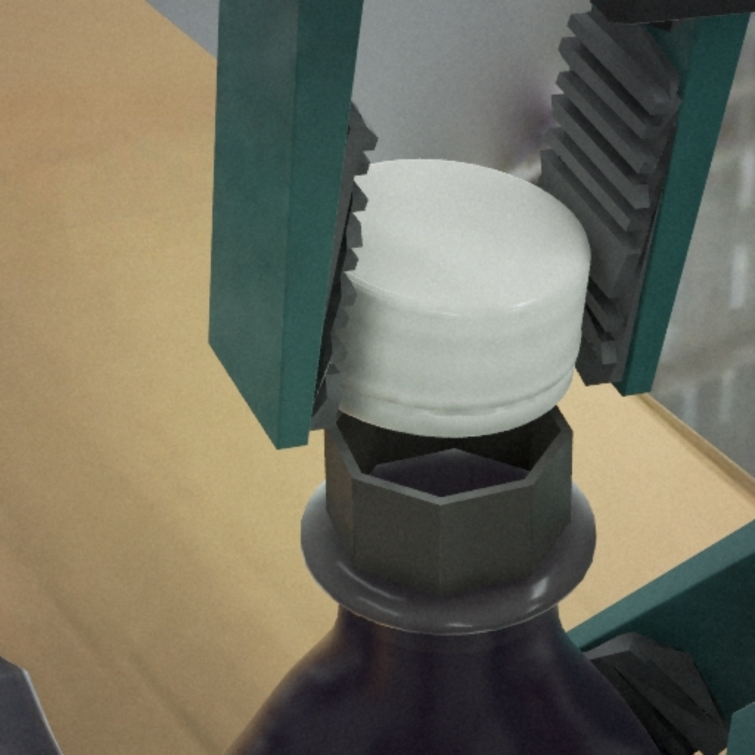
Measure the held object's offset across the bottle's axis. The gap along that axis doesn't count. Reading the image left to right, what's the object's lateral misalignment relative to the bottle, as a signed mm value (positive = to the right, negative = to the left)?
-2 mm
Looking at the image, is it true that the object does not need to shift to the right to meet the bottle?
No
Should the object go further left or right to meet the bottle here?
right
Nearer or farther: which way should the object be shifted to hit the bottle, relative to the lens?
Nearer
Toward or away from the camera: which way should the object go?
Toward the camera
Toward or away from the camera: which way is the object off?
Away from the camera
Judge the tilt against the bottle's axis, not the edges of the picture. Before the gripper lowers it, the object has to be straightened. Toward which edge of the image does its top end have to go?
Left
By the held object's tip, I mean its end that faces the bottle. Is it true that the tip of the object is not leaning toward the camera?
No
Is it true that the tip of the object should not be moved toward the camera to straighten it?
Yes
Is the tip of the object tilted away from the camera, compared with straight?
No
